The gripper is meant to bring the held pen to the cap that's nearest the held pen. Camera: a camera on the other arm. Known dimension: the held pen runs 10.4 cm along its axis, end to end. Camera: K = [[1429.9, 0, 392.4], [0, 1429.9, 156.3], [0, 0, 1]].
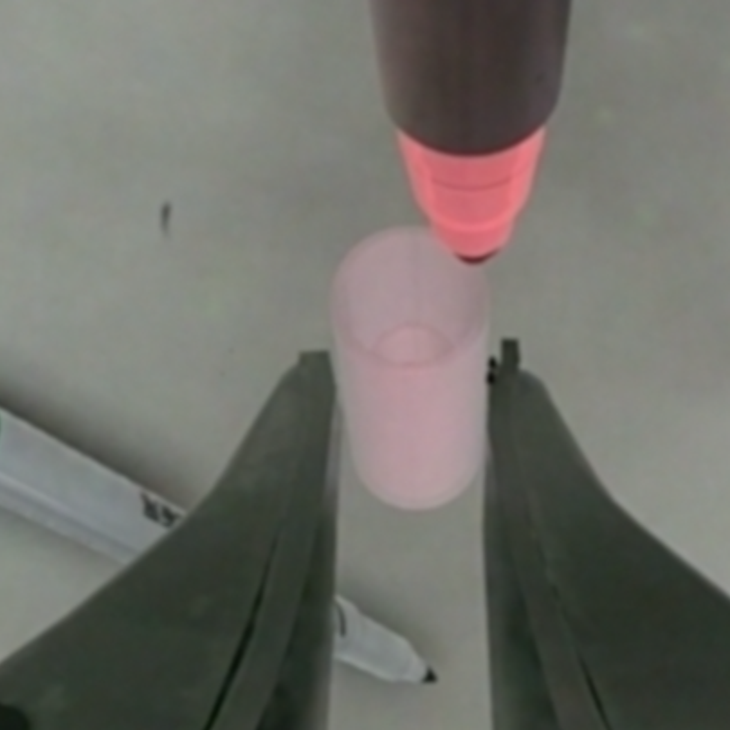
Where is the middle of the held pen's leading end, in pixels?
(476, 253)

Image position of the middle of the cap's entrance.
(409, 297)

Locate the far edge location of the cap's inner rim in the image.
(410, 234)

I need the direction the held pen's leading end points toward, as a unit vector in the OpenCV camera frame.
[0.05, 0.47, 0.88]

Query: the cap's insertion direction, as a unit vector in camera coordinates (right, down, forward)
[0.03, 0.47, 0.88]

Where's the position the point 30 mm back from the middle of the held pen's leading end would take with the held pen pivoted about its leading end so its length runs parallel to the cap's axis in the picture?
(487, 45)

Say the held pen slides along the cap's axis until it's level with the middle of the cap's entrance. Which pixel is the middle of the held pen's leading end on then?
(475, 270)

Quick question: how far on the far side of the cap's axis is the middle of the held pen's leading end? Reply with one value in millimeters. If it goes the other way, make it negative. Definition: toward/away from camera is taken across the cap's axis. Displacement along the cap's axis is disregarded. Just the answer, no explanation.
2.3

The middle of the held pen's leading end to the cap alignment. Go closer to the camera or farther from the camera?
closer

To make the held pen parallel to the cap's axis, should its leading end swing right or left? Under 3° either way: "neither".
neither
